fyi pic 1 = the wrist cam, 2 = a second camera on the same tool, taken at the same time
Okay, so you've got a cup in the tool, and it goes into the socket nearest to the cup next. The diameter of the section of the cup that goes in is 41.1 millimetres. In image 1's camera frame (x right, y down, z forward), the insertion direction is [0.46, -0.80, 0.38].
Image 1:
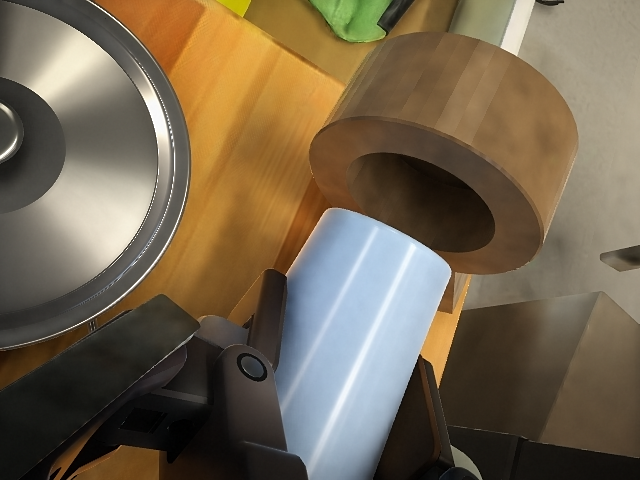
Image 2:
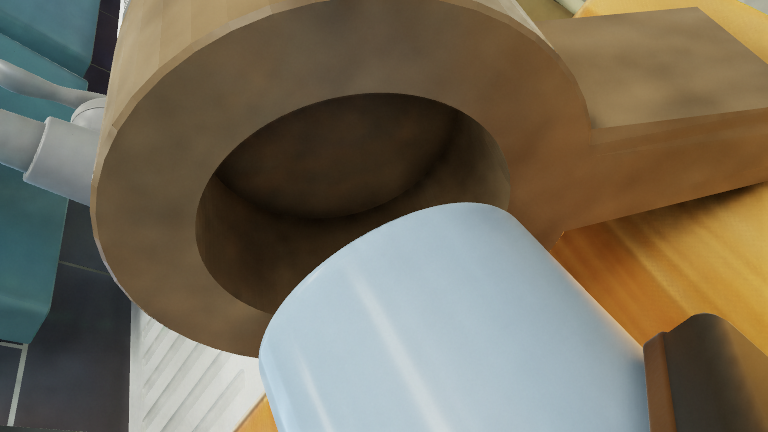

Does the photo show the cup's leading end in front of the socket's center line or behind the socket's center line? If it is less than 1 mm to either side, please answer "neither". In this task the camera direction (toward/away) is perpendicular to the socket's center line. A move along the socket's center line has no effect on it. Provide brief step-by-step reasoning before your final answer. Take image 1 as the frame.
Image 1: leading end at [388, 239], socket at [417, 206]
Image 2: leading end at [395, 304], socket at [359, 227]
Let g be the gap along the axis, d the offset away from image 1's camera, and s the offset to the right in image 1
s ≈ -2.8 mm
In image 1 it looks 11.4 mm out along the axis: 0.87 g + 0.49 d = 11.4
In image 2 it looks 1.9 mm across the axis (right is positive): 0.9 d + 0.43 s = 1.9
Solving: g = 11.2 mm, d = 3.4 mm
Answer: Behind
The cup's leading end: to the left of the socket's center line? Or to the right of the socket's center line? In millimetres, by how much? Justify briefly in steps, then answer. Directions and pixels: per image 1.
Leading end at [388, 239], socket at [417, 206]
Gap along the axis ≈ 11.2 mm
Pushed straight in, it lands at [405, 207]
Its miss has a component of 10.2 px to the left
Scale that way ≈ 3.64 px/mm
Offset = 10.2 / 3.64 = 2.8 mm
Answer: Left, 2.8 mm
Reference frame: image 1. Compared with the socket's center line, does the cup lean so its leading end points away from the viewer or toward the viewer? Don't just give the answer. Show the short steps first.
If it were straight, the cup would be seen about 64° from end-on
It's seen about 80° from end-on
Its rear end leans 80 - 64 = 16° away from the viewer, so its leading end points toward the viewer
Answer: Toward
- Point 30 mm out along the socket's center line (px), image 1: [370, 298]
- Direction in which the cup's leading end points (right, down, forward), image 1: [0.46, -0.88, 0.12]
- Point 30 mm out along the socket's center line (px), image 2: [413, 431]
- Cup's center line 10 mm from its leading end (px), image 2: [433, 368]
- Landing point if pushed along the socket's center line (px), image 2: [377, 242]
